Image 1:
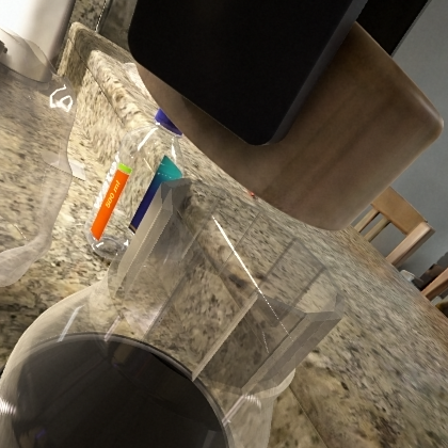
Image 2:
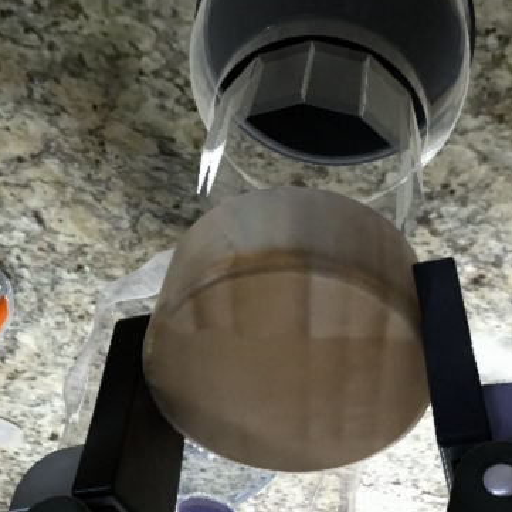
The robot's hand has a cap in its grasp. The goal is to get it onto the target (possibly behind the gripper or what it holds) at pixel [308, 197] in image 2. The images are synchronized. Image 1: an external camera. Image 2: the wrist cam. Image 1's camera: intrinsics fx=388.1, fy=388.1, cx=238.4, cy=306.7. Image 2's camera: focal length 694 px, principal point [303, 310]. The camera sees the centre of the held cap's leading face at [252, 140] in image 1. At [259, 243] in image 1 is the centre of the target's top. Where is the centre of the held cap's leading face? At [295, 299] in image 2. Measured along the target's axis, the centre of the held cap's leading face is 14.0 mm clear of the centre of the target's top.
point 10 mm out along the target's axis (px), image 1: [289, 201]
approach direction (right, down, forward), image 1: [-0.53, 0.71, 0.47]
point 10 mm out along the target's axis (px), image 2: [302, 230]
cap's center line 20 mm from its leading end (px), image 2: [289, 371]
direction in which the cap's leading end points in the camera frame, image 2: [0.04, -0.62, 0.78]
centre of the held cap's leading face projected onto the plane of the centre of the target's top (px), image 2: [303, 252]
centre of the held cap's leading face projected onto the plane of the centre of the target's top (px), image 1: [216, 200]
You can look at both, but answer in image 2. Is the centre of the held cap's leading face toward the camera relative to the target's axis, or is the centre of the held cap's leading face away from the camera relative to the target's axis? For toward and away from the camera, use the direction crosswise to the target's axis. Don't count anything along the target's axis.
away
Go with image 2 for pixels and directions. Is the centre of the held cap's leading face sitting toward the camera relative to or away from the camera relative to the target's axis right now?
away
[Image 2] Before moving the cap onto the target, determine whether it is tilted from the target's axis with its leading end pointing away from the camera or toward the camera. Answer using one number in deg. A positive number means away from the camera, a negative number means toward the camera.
7
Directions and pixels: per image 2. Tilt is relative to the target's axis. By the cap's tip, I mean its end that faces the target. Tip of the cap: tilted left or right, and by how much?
Left by 2°
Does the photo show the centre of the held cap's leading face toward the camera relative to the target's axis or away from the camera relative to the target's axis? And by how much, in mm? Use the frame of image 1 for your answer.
away, 7.0 mm
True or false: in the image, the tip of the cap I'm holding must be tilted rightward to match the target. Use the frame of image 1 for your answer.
True
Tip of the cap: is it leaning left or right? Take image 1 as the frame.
Left.
